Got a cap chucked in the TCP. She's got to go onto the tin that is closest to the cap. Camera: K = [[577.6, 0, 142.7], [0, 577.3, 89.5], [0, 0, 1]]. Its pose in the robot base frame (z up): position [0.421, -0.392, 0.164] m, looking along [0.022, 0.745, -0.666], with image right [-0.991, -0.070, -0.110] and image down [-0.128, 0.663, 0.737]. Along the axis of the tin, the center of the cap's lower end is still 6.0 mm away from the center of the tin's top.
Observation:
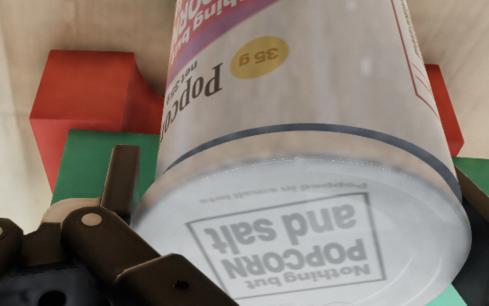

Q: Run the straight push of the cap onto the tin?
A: Not yet. Tilt the cap's back end 4° to the left and 5° away from the viewer, pivoting on its leading end. Shift the cap 3.1 mm to the right and 0.9 mm toward the viewer. Then push it straight on.
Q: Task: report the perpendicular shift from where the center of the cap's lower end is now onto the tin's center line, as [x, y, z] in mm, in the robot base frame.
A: [-2.7, -1.7, 0.0]
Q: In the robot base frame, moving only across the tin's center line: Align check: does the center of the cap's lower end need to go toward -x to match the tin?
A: yes
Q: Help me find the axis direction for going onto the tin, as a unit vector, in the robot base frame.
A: [0.00, 0.00, -1.00]
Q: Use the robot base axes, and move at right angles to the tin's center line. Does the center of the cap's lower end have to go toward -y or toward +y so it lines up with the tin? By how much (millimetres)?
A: 1.7 mm -y
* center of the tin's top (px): x=298, y=216
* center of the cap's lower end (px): x=287, y=239
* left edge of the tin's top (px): x=154, y=218
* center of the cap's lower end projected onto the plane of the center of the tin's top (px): x=286, y=218
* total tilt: 7°
